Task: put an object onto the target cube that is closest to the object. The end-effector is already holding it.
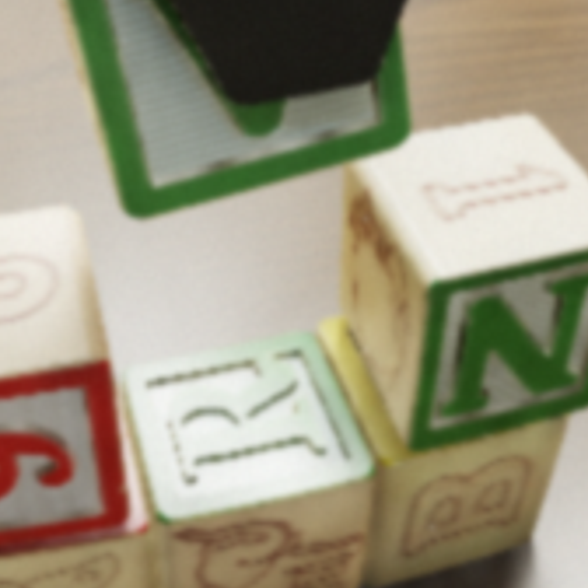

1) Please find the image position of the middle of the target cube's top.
[242, 416]

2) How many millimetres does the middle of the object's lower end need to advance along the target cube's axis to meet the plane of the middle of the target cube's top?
46.7 mm

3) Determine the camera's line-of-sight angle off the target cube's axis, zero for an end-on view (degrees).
42°

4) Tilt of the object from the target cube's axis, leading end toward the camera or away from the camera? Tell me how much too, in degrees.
toward, 6°

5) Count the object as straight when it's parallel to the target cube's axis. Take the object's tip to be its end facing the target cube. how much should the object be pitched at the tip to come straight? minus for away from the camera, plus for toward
-6°

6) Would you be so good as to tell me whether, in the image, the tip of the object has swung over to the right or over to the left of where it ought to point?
It has swung 8° over to the right.

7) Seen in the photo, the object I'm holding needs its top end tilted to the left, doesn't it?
No

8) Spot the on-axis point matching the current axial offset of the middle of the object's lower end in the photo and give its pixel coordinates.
[233, 124]

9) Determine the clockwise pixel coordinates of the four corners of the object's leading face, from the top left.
[89, 110], [319, 48], [415, 146], [127, 227]

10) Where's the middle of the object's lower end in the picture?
[236, 126]

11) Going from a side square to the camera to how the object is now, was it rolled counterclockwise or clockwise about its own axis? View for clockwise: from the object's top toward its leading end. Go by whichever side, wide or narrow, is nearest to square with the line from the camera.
counterclockwise

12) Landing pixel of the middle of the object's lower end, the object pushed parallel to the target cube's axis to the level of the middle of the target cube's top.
[244, 418]
